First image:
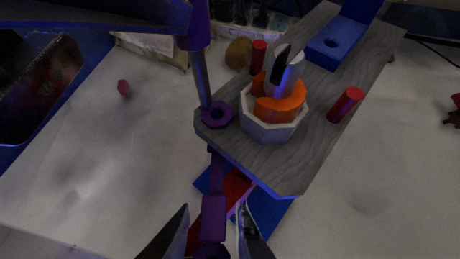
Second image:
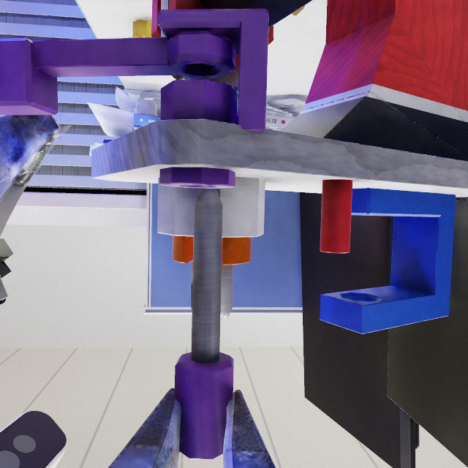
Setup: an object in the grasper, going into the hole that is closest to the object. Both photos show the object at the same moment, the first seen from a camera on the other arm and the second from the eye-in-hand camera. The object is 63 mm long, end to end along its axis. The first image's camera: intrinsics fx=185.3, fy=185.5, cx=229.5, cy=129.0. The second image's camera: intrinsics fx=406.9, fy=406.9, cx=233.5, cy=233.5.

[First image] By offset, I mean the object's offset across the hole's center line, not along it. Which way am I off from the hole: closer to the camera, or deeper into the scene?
Deeper into the scene.
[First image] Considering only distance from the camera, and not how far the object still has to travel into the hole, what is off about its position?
It is too far from the camera
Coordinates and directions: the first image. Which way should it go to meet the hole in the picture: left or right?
Right
